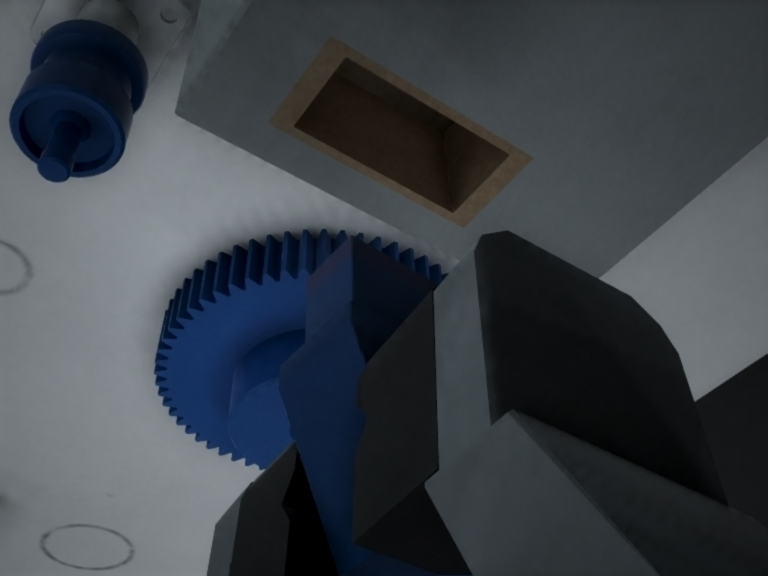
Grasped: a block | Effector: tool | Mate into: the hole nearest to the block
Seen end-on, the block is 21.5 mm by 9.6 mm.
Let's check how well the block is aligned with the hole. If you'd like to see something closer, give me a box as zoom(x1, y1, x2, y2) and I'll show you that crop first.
zoom(180, 0, 650, 470)
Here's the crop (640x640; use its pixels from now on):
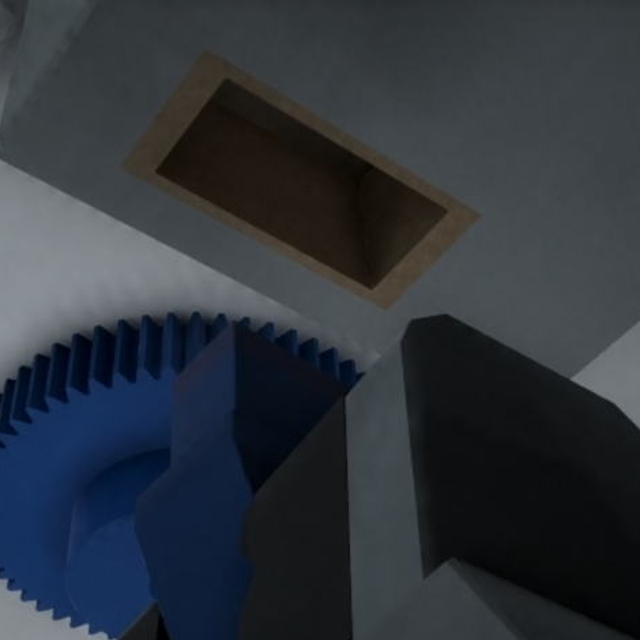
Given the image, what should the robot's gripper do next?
Roll the block 4 deg counterclockwise, as seen from its tail end. Then guide it straight in.
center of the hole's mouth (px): (304, 191)
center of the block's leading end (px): (314, 412)
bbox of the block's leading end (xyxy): [172, 319, 448, 492]
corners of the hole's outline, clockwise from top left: (225, 76), (449, 210), (372, 290), (154, 172)
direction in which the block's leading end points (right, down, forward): [-0.04, -0.70, 0.71]
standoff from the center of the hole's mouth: 25 mm
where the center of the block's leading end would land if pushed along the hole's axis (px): (298, 194)
